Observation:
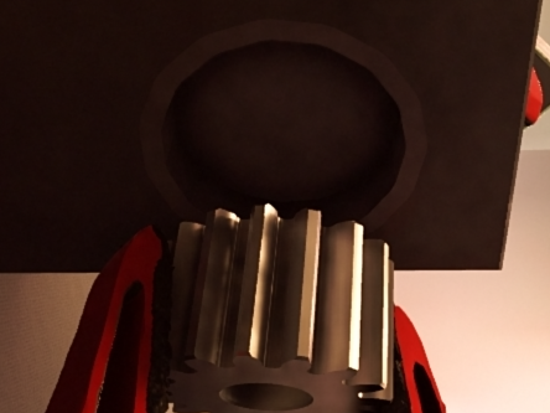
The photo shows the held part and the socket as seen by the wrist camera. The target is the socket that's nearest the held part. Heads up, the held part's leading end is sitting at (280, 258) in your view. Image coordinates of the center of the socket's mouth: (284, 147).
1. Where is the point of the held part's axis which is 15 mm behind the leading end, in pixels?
(272, 337)

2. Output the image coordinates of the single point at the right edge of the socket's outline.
(404, 156)

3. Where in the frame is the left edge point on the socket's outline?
(160, 138)

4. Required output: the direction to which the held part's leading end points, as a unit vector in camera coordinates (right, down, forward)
[0.03, -0.81, 0.59]

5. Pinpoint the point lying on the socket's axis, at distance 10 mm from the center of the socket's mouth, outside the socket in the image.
(281, 179)

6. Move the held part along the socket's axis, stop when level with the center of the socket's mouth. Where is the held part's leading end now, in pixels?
(283, 206)

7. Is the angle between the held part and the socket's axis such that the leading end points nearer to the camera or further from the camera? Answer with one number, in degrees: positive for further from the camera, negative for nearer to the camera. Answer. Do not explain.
-22

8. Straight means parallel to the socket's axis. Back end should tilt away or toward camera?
toward

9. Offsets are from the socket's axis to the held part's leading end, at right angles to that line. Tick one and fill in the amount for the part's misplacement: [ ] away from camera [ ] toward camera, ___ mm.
Away from camera, 14.4 mm
